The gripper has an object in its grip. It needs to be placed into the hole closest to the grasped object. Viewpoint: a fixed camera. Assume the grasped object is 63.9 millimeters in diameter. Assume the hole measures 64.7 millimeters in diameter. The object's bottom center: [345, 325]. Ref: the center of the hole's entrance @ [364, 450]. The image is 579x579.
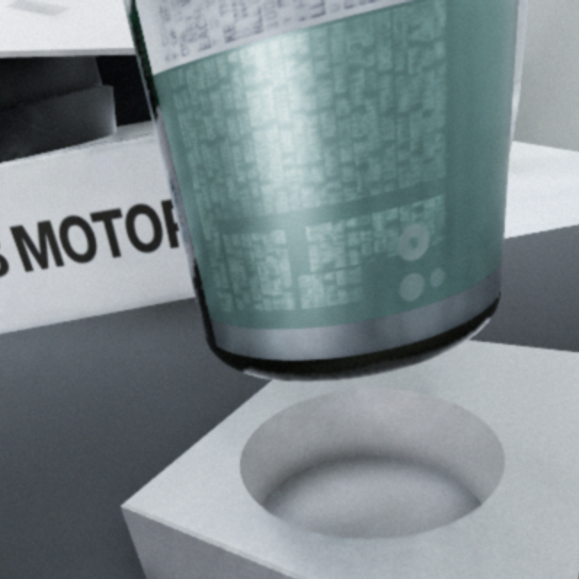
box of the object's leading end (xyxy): [217, 280, 490, 387]
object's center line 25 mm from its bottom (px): [334, 209]
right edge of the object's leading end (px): [487, 306]
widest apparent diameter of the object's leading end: 276 px
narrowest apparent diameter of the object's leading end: 101 px
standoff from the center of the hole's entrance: 32.2 mm
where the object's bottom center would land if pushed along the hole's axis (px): [350, 441]

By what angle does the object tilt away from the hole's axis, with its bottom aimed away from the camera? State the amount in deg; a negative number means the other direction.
-1

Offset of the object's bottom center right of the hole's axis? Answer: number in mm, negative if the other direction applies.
-3.6

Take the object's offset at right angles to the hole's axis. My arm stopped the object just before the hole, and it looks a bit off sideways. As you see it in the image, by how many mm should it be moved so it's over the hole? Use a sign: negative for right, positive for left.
-3.6 mm

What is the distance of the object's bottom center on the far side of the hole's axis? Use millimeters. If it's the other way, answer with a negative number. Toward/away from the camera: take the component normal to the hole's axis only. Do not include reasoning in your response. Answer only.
4.3

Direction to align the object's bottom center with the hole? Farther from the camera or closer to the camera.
closer
